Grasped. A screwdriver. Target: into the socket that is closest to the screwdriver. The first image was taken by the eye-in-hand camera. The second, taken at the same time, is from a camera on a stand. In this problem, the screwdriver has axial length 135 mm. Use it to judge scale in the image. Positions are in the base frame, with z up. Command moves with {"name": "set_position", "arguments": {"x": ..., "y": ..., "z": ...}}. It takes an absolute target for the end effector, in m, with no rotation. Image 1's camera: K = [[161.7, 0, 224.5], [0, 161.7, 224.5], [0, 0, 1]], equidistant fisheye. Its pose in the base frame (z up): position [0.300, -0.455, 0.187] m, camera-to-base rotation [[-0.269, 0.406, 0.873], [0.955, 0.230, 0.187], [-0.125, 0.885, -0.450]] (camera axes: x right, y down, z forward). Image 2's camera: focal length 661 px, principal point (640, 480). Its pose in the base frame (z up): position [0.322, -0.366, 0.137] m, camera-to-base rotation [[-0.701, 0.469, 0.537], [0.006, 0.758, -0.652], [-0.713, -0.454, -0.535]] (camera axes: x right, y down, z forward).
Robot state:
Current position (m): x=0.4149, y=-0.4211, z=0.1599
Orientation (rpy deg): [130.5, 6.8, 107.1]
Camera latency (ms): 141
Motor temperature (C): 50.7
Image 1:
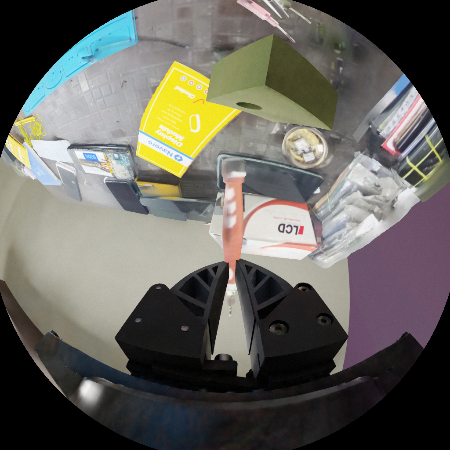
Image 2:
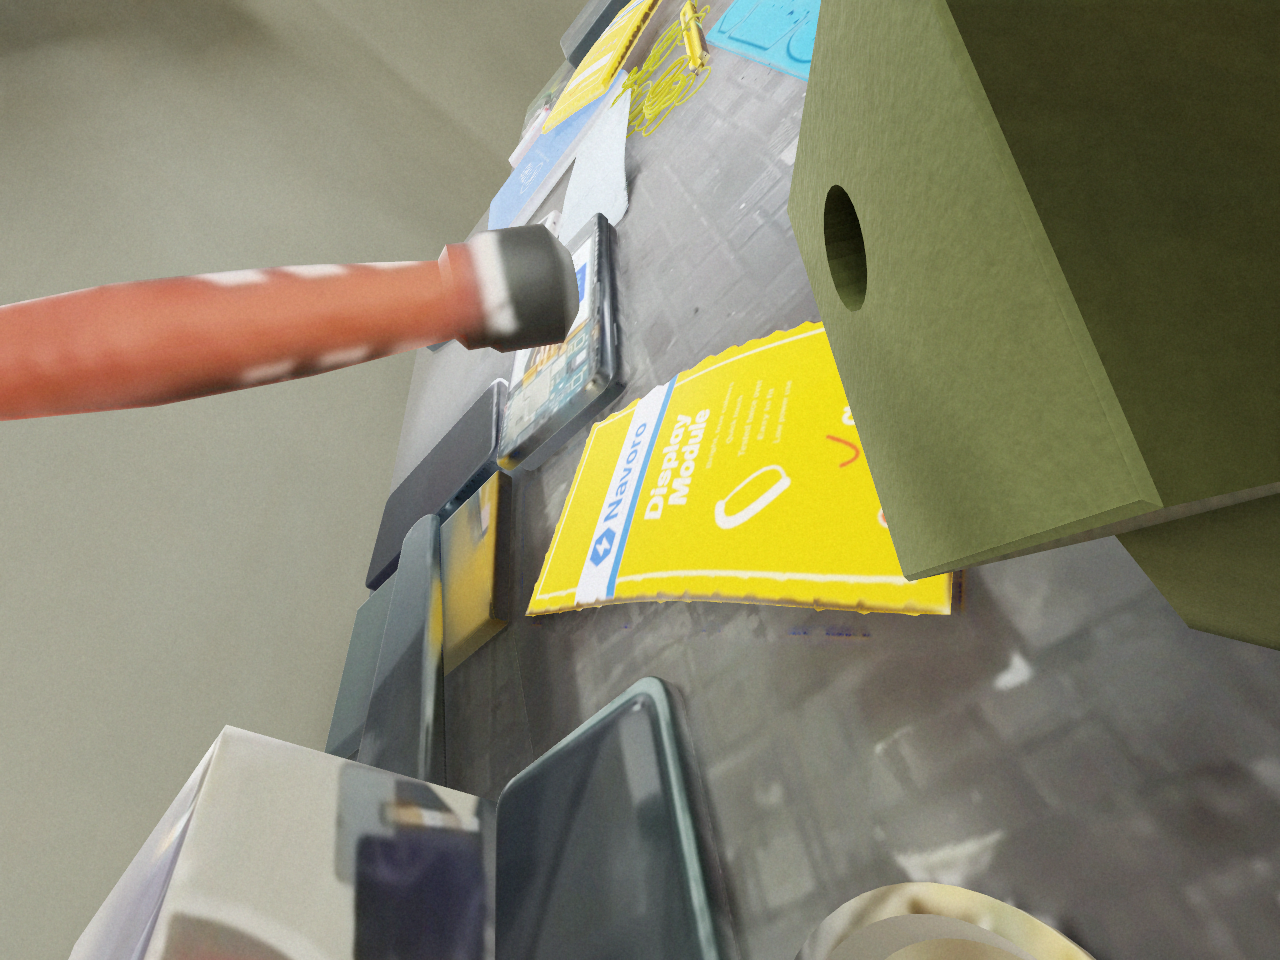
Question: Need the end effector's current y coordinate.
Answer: -0.4211

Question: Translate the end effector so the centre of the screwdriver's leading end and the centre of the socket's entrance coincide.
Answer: {"name": "set_position", "arguments": {"x": 0.3878, "y": -0.4221, "z": 0.1378}}
